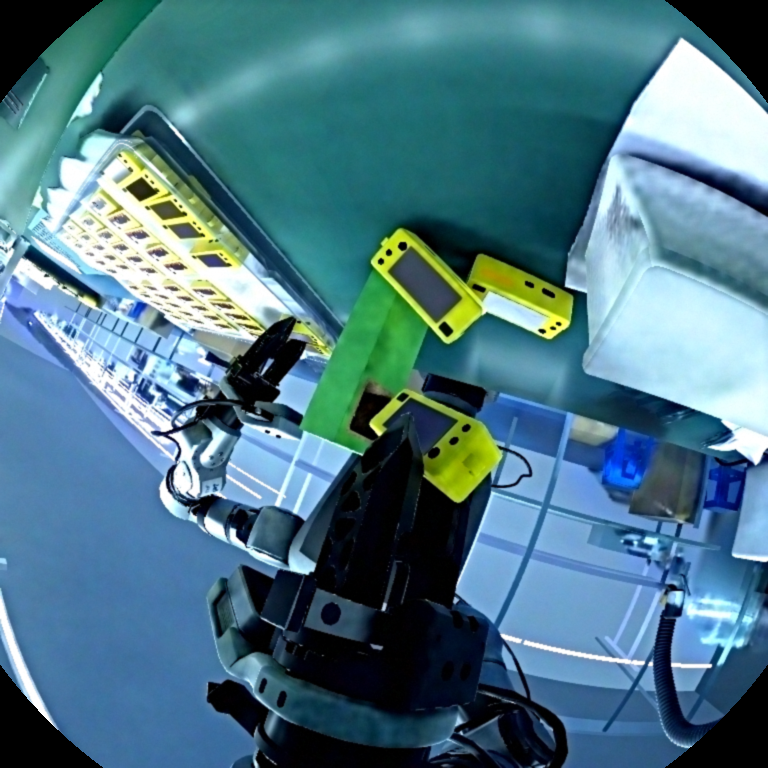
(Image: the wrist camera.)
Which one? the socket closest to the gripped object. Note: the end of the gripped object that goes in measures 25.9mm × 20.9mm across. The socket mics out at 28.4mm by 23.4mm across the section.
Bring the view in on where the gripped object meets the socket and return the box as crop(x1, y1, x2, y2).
crop(320, 270, 660, 610)
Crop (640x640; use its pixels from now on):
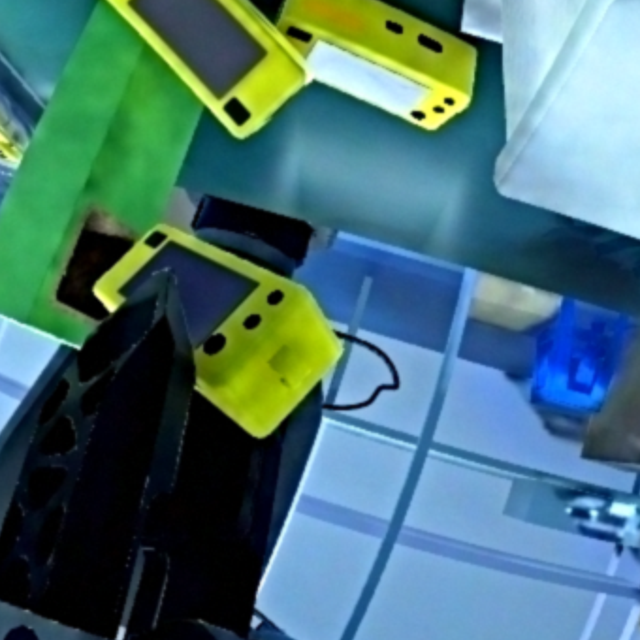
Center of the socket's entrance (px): (97, 268)
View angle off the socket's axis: 45°
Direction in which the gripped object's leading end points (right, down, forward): [-0.41, -0.20, 0.89]
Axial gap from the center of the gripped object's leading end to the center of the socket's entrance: 23.1 mm
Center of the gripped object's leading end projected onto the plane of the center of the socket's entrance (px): (86, 264)
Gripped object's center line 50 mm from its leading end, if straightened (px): (312, 316)

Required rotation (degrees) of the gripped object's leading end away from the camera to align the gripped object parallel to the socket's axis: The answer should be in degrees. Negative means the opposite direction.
-19

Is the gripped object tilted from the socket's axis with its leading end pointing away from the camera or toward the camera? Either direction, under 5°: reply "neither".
Away

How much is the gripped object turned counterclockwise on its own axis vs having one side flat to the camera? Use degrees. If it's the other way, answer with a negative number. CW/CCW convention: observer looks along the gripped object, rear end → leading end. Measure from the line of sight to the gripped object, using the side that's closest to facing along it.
-15

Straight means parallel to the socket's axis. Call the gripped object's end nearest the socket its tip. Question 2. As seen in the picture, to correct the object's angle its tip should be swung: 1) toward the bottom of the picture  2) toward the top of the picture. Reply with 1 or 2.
1

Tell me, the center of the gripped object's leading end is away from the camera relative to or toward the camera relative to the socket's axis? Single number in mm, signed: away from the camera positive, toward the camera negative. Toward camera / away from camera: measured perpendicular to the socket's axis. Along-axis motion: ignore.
-4.8

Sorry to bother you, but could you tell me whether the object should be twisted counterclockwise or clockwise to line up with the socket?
Counterclockwise

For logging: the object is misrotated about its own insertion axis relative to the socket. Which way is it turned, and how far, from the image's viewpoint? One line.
clockwise 18 degrees

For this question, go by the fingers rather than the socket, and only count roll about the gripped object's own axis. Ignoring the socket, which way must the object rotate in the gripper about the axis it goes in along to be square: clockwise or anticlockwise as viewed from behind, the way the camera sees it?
anticlockwise

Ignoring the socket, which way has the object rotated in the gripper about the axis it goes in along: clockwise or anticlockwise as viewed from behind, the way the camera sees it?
clockwise
